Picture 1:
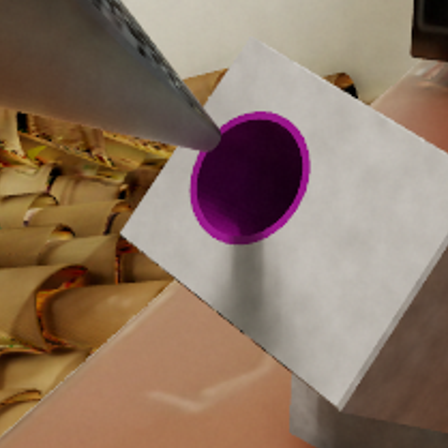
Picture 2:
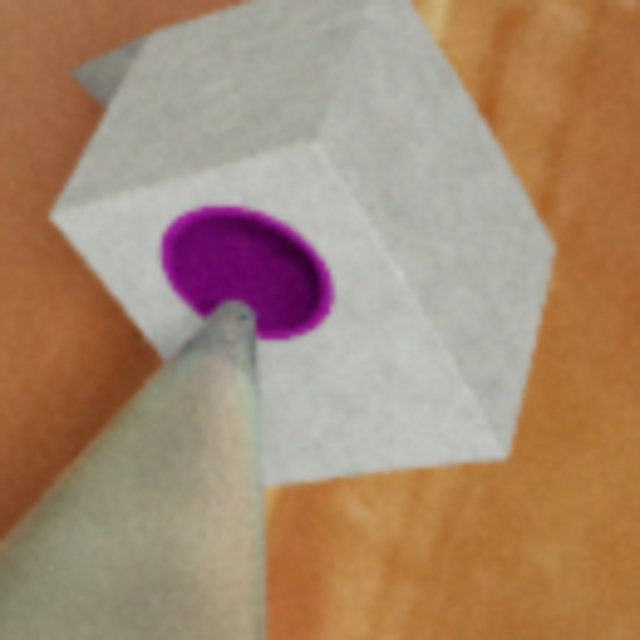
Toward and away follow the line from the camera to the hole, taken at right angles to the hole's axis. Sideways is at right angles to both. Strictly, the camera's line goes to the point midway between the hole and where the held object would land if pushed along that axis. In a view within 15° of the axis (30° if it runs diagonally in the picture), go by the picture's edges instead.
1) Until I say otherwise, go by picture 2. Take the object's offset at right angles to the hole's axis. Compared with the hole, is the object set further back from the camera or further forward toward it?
Further forward
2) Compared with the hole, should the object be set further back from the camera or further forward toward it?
Further back
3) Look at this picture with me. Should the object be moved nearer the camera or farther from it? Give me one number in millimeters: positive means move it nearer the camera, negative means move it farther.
-2.0 mm
